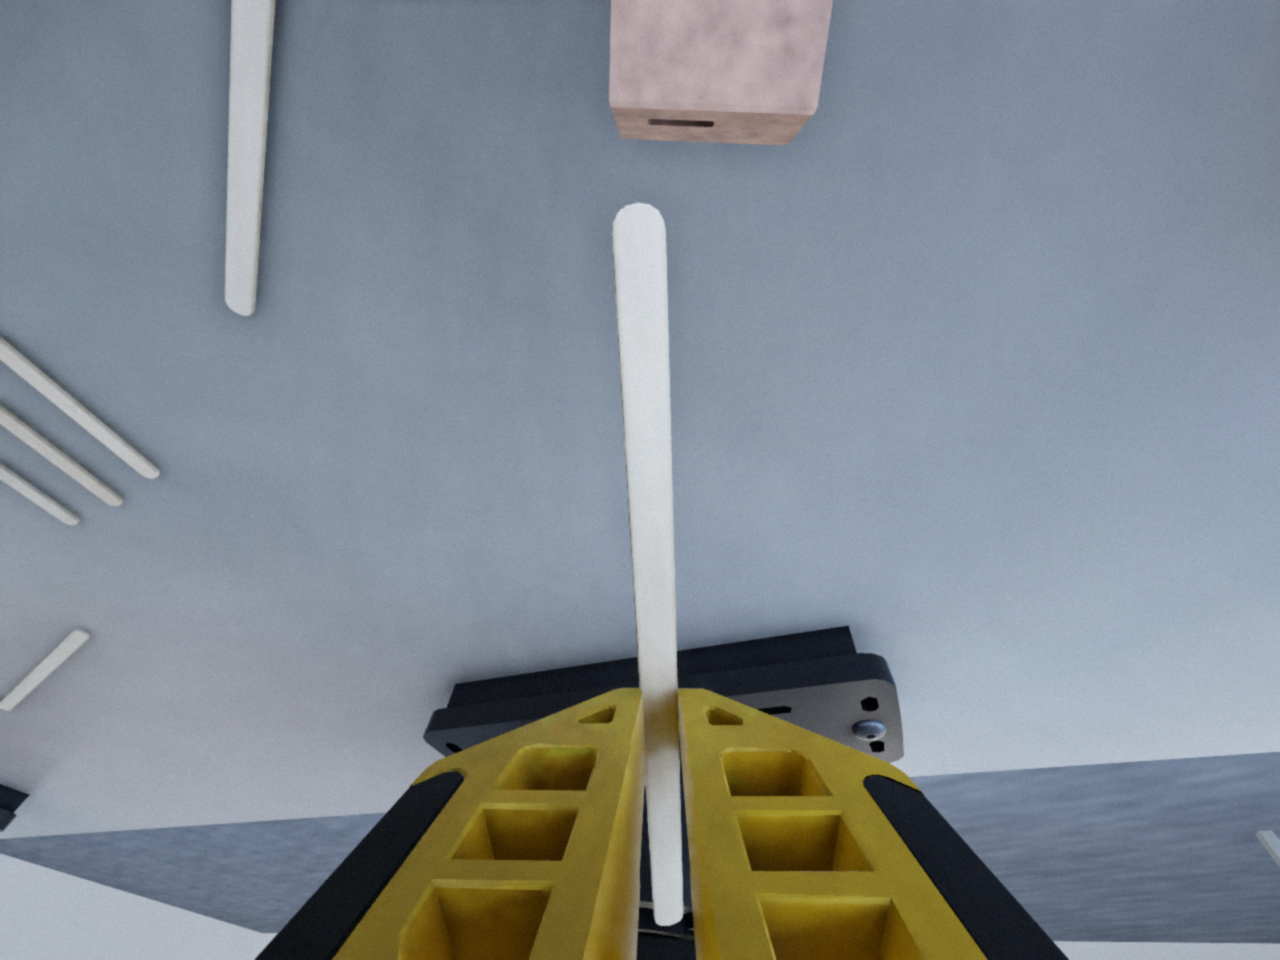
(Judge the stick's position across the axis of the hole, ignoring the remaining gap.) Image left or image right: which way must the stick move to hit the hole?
Image right
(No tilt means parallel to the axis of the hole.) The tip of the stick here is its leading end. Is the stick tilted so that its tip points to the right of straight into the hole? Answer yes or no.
no
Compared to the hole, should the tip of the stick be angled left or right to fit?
Right.
